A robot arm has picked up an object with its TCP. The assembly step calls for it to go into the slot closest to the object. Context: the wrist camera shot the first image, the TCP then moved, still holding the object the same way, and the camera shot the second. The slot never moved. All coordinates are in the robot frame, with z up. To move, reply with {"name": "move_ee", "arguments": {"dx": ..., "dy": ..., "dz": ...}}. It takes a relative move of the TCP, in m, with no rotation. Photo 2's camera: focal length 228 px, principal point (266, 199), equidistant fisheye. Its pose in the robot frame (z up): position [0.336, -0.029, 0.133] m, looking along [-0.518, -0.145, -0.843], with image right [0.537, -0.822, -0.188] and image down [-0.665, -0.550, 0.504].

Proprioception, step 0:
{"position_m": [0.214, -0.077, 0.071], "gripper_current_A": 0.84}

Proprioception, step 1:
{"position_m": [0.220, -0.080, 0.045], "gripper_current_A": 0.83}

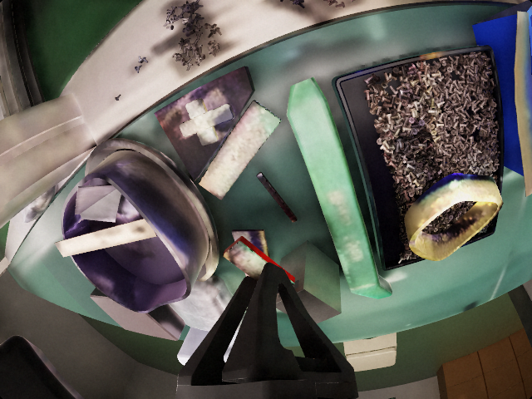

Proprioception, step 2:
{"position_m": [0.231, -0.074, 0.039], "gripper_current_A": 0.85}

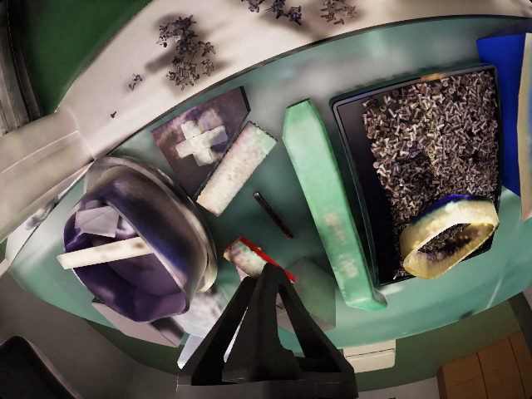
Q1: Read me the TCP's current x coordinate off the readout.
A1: 0.231 m

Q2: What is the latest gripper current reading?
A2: 0.85 A

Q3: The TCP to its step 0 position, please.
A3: {"name": "move_ee", "arguments": {"dx": -0.017, "dy": -0.003, "dz": 0.032}}
